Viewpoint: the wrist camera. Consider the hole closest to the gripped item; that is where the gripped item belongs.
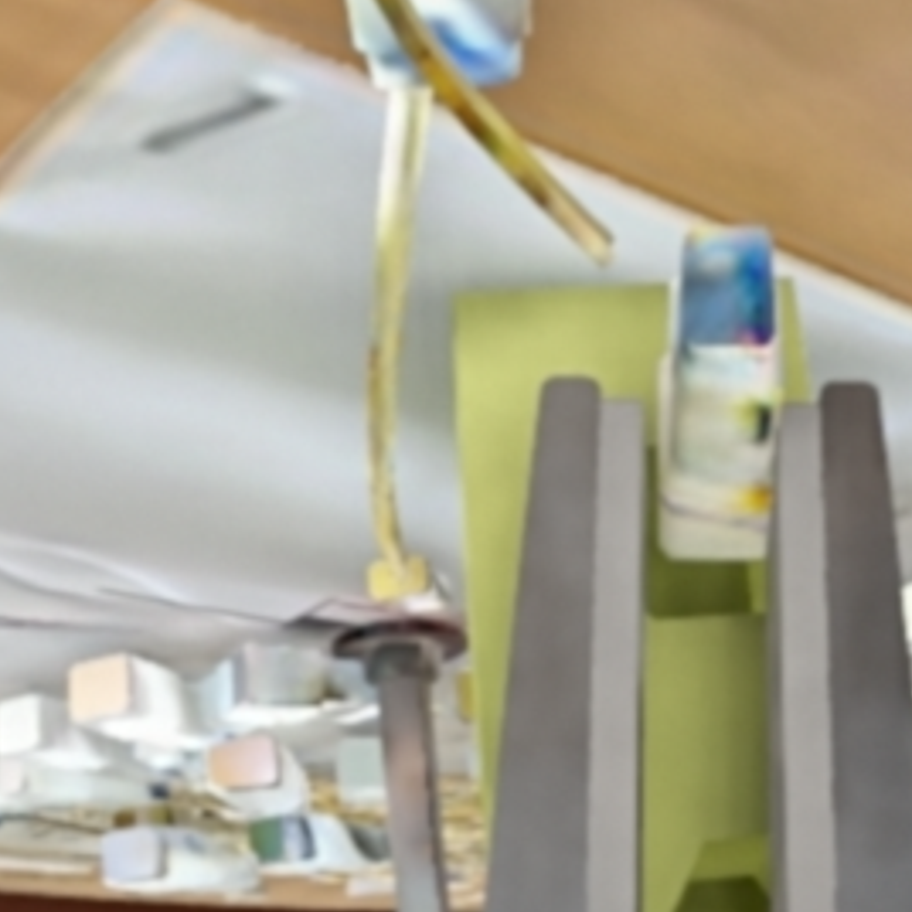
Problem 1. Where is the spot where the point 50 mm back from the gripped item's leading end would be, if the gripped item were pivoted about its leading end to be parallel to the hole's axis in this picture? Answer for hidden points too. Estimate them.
[807, 155]

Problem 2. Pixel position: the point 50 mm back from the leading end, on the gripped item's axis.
[743, 87]

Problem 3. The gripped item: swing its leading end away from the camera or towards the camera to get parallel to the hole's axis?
Away

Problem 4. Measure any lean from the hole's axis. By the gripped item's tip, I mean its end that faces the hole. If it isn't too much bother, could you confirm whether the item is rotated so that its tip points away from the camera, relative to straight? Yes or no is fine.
No

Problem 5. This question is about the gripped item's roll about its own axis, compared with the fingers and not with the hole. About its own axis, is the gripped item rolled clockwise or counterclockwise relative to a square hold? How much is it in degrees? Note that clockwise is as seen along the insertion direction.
Counterclockwise, 1°

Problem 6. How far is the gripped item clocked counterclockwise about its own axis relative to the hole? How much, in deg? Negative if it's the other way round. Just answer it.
-6

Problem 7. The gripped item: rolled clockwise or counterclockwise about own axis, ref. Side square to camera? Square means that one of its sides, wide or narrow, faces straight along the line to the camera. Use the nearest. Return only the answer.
Counterclockwise

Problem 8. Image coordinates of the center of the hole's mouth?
[707, 527]

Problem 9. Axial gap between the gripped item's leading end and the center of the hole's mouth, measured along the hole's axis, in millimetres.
6.8 mm

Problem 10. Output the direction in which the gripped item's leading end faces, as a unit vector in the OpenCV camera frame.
[-0.06, 0.55, 0.83]

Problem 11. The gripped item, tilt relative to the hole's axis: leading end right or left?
Right

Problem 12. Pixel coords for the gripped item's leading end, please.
[714, 498]

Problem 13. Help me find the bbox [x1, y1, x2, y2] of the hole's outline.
[620, 437, 796, 621]
